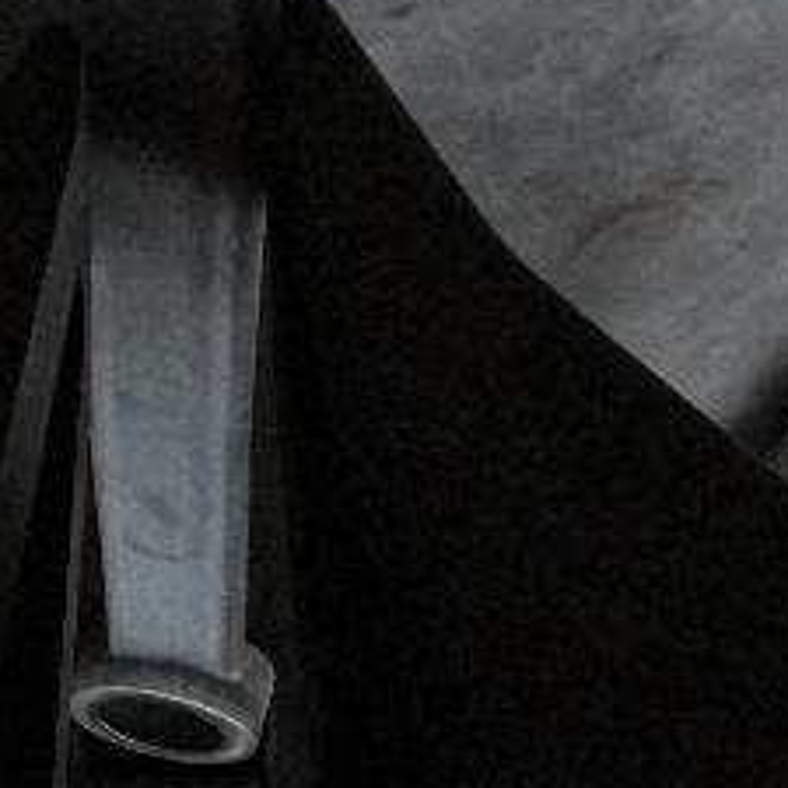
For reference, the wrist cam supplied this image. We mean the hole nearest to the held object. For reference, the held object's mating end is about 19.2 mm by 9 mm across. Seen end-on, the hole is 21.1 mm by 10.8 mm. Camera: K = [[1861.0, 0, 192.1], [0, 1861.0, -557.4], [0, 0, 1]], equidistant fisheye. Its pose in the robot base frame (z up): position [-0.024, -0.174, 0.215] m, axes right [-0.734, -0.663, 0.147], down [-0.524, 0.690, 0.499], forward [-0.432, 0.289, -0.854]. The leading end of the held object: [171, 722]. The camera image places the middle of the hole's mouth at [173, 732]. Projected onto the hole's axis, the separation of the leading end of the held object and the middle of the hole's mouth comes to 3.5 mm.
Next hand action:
Roll the held object 13.2 degrees anticlockwise, as seen from its rear end. Then guide it straight in.

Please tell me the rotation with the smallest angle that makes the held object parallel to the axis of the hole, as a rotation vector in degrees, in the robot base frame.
[0, 0, 0]

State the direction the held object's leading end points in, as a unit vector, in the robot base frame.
[-0.66, 0.75, 0.00]

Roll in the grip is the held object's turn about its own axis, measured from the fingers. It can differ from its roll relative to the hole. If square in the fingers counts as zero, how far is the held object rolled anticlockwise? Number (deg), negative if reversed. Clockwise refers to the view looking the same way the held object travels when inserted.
-14.7

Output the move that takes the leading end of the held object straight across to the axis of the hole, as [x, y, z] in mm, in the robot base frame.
[-0.2, -0.2, -0.1]

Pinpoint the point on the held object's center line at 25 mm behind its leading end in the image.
[171, 632]

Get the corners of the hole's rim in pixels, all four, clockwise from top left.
[74, 685], [274, 687], [276, 778], [70, 775]

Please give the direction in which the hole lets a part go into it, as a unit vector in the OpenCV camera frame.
[-0.01, 0.86, 0.50]

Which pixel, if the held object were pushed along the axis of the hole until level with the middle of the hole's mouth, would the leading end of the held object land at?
[171, 733]

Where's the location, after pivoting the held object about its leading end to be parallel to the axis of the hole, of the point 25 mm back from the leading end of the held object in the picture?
[170, 634]
